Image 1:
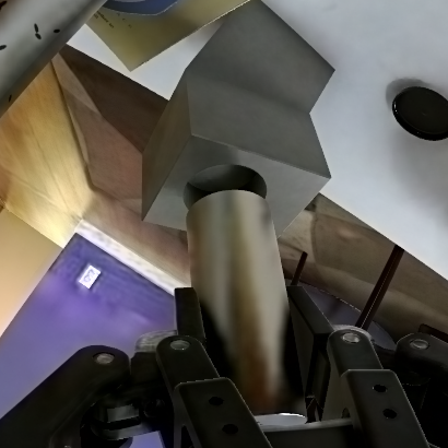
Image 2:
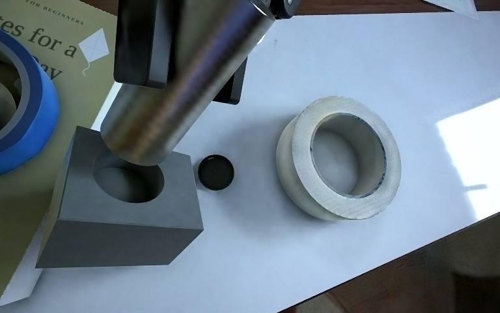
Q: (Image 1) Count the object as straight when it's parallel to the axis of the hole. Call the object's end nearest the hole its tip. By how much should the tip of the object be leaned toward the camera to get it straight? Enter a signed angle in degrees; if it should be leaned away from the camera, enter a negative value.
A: -3°

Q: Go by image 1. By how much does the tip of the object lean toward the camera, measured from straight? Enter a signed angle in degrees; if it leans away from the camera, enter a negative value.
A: 3°

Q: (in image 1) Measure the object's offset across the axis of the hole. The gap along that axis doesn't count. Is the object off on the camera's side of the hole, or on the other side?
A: the camera's side

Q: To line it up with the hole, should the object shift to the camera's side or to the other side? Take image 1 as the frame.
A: the other side

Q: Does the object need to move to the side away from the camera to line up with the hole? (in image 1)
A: Yes
